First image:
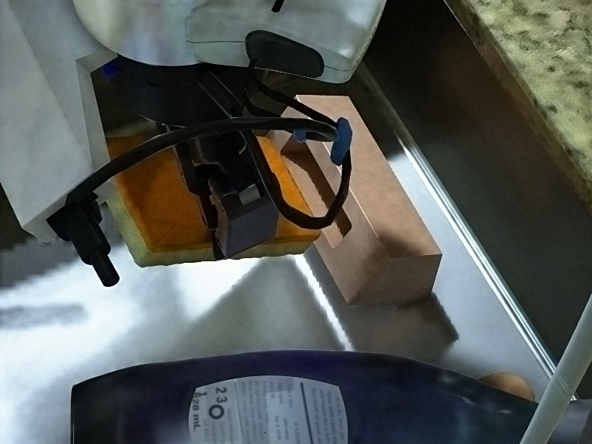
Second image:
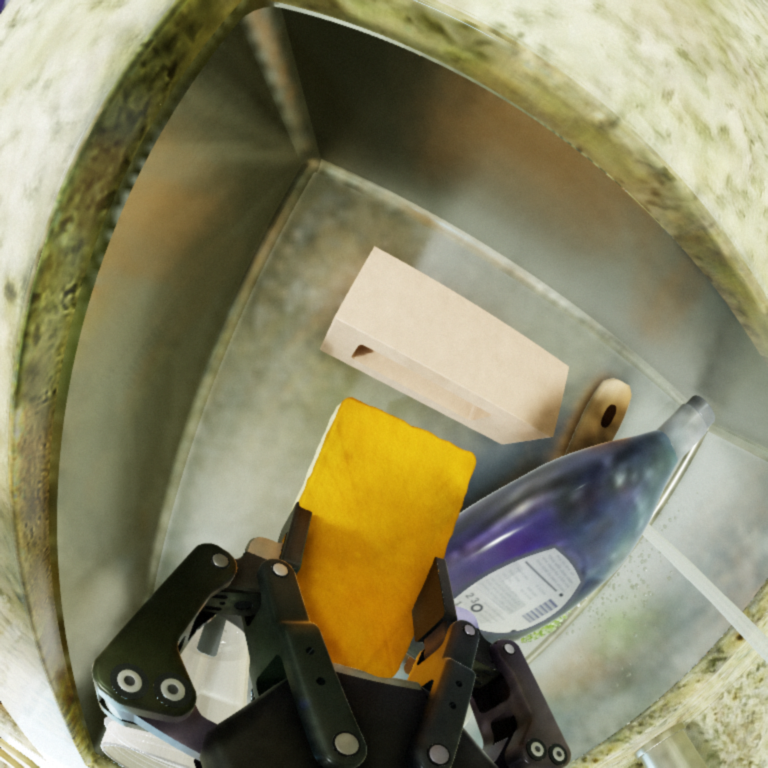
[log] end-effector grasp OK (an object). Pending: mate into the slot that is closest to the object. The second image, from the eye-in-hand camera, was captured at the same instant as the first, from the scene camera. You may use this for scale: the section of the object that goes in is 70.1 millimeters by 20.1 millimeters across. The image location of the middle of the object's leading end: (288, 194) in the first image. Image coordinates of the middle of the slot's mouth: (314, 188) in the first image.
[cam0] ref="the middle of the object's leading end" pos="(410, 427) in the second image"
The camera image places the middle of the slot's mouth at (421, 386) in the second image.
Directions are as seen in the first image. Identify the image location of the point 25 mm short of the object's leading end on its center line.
(254, 195)
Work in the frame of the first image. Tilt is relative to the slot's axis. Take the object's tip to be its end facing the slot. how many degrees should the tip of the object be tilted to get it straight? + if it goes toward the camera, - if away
+2°
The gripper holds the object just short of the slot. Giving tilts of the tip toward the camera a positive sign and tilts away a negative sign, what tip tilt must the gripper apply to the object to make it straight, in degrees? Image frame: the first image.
+2°
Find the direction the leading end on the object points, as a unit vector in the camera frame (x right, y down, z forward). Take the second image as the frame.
[0.35, -0.87, 0.34]
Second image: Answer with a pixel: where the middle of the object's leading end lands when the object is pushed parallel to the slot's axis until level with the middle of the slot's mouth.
(425, 389)
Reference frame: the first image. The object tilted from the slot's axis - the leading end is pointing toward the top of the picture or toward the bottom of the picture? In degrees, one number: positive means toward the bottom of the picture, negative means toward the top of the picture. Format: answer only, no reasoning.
0
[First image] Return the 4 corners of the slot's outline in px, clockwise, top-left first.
(297, 127), (353, 226), (333, 250), (278, 152)
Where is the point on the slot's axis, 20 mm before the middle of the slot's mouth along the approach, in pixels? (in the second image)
(406, 423)
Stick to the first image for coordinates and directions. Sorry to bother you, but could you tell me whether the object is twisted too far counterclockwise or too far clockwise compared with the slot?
Clockwise
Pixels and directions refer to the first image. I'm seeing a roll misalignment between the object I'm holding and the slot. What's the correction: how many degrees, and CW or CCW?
2° CCW
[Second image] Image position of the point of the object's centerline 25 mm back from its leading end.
(391, 478)
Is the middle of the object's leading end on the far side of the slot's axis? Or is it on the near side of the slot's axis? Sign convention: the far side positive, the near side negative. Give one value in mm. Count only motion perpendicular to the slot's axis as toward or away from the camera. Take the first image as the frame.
-1
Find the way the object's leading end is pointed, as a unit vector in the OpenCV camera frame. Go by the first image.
[0.73, -0.04, 0.68]
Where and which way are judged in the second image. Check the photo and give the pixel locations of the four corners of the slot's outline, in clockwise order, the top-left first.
(360, 343), (493, 415), (470, 421), (349, 357)
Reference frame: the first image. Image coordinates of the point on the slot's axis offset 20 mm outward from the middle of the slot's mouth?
(287, 188)
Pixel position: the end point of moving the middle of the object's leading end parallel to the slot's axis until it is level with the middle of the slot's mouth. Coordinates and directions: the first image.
(316, 193)
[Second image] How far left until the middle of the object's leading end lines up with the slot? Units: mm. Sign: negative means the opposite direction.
2
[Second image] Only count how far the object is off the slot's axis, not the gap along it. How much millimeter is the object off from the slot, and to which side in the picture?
2 mm to the right
